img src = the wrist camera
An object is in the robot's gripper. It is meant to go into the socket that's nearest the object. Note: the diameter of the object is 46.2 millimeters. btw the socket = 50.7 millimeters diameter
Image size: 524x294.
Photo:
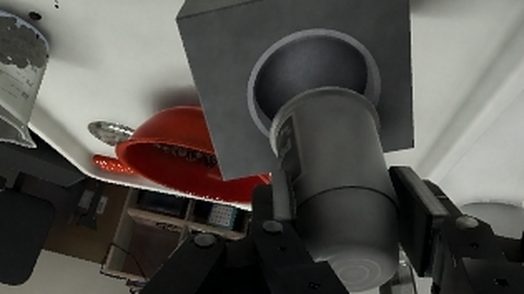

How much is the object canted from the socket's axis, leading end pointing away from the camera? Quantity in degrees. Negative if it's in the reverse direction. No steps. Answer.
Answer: -10
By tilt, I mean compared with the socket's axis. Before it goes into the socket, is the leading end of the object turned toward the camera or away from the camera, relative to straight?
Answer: toward
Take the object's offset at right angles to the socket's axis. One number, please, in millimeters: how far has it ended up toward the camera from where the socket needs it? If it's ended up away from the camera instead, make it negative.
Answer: -15 mm
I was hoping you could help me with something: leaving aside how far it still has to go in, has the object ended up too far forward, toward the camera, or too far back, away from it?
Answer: back
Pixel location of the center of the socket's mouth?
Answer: (313,94)
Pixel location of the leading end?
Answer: (323,131)
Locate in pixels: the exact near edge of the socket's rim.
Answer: (297,38)
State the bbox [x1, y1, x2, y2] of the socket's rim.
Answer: [253, 35, 374, 146]
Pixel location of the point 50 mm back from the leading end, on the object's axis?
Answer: (343,221)
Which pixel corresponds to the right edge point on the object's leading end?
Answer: (378,117)
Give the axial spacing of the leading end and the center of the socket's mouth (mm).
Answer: 5 mm
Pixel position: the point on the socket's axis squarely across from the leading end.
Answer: (314,99)
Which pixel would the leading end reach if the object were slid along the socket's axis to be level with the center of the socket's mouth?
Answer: (321,125)
